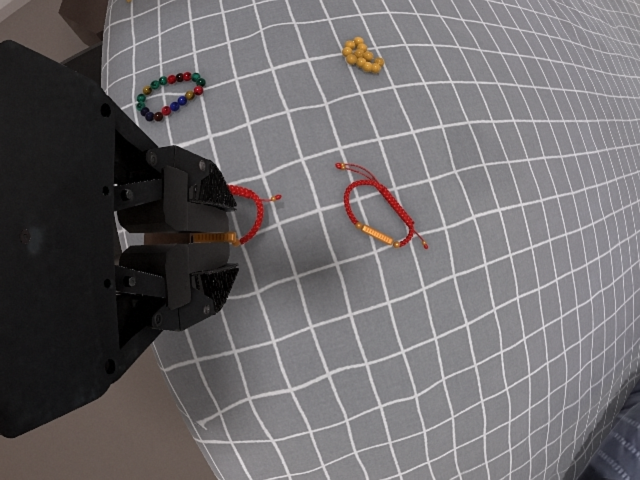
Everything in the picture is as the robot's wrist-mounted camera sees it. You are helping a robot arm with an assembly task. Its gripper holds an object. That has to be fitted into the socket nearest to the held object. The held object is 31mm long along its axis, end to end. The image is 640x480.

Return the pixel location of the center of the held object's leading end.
[194, 237]

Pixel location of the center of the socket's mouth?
[192, 241]

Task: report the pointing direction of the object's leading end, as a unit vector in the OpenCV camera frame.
[-1.00, 0.00, 0.07]

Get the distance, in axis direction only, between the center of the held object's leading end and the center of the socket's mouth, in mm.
1.5 mm

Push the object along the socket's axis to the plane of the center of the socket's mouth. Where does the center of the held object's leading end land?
[192, 237]

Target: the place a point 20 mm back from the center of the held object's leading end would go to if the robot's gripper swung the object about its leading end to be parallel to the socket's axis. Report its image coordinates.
[222, 237]

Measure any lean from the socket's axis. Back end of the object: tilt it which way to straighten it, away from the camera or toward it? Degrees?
Away from the camera, 11.3°

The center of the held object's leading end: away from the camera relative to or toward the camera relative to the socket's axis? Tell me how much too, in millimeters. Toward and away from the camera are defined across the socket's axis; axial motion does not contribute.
Can't tell exactly from this view: somewhere between 3.0 mm toward and 8.0 mm away. I'd look again from closer, or from another side.
